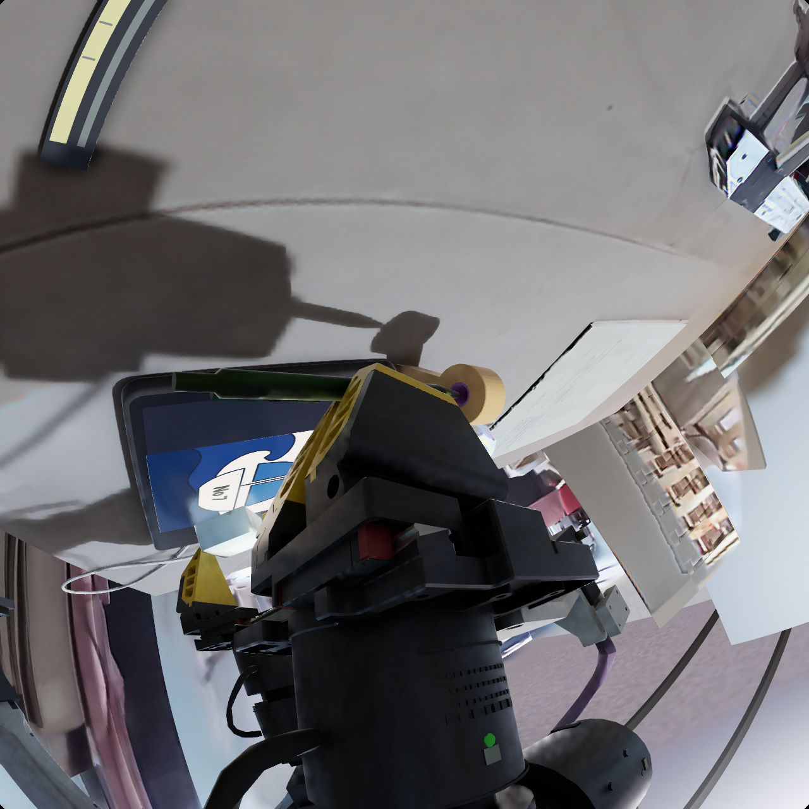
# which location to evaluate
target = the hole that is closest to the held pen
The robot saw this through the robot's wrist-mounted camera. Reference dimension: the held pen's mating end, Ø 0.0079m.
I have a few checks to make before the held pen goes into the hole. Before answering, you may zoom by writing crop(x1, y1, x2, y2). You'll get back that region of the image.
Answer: crop(420, 360, 520, 460)
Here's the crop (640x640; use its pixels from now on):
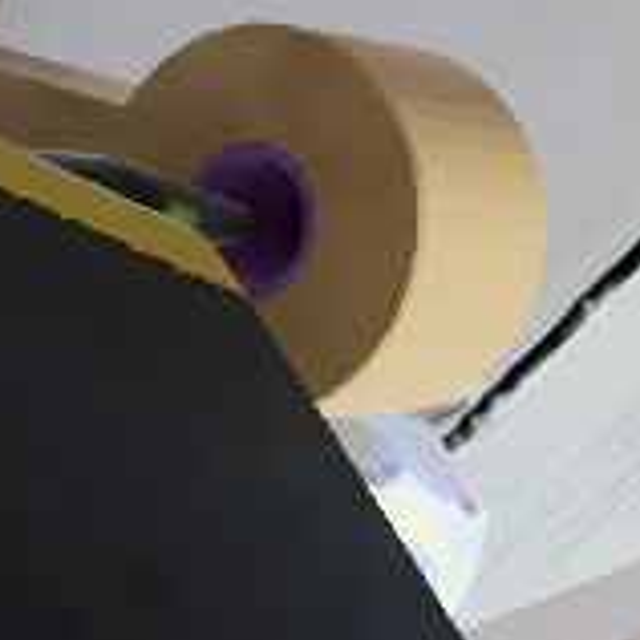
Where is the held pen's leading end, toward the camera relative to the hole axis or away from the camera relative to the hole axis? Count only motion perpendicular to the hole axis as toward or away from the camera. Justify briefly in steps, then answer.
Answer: Leading end at (244, 223), hole at (248, 221)
Gap along the axis ≈ 6.1 mm
Pushed straight in, it lands at (283, 225)
Its miss has a component of 35.2 px toward the camera
Scale that way ≈ 9.51 px/mm
Offset = 35.2 / 9.51 = 3.7 mm
=> toward
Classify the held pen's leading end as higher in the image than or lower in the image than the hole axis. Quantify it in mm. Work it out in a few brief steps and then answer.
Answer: Leading end at (244, 223), hole at (248, 221)
Gap along the axis ≈ 6.1 mm
Pushed straight in, it lands at (283, 225)
Its miss has a component of 2.5 px down in the image
Scale that way ≈ 11.4 px/mm
Offset = 2.5 / 11.4 = 0.2 mm
=> lower, 0.2 mm
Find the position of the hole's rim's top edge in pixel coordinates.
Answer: (251, 153)
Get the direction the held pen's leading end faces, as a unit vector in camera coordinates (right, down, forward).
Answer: [0.67, 0.01, 0.74]
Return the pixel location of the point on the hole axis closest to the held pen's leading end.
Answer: (208, 218)
